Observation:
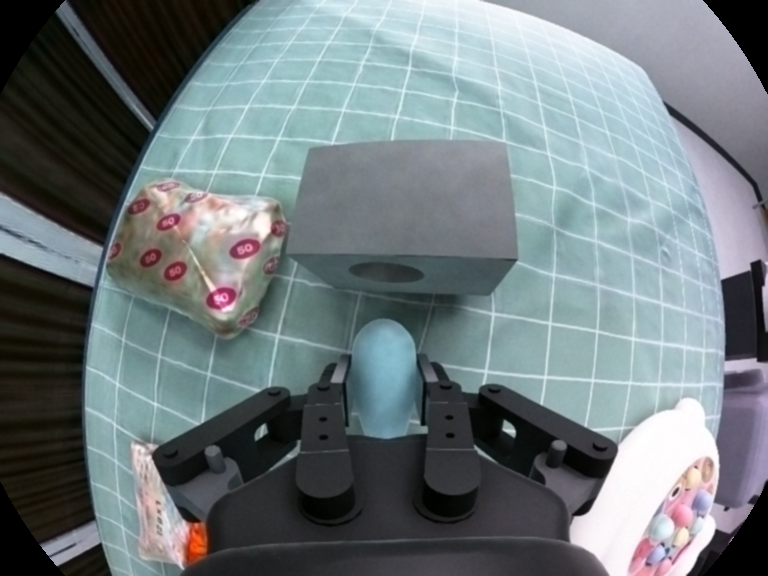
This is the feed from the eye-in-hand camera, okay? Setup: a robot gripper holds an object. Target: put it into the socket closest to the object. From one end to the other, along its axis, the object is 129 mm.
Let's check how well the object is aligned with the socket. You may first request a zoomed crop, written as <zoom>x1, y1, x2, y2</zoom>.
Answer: <zoom>240, 180, 530, 470</zoom>
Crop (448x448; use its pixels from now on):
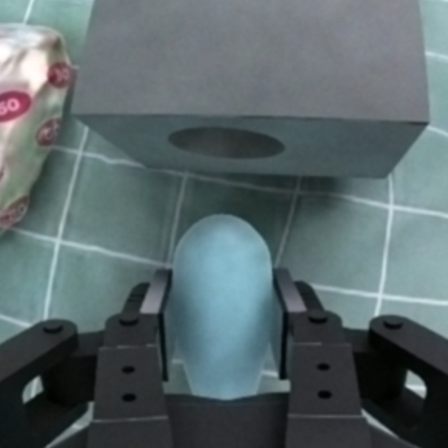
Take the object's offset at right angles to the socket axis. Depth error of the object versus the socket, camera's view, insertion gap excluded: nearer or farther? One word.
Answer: farther
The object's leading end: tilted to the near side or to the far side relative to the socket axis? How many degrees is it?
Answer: 3° to the near side
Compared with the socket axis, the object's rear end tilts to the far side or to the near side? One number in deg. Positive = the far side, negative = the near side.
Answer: 3
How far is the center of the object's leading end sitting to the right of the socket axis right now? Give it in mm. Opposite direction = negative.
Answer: 0.1
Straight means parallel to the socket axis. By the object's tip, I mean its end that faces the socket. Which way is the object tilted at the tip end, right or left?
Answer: Left
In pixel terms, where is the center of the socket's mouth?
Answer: (226, 144)
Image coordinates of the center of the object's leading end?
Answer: (220, 214)
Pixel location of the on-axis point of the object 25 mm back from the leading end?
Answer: (222, 293)
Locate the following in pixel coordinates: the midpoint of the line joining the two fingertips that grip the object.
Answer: (222, 302)
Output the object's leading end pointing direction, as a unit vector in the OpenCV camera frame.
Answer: [-0.02, -0.99, 0.17]
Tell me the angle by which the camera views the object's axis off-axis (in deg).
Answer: 86
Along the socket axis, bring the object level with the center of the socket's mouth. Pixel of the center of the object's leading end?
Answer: (226, 149)
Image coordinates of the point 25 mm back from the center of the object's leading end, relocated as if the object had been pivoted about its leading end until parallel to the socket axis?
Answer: (214, 293)
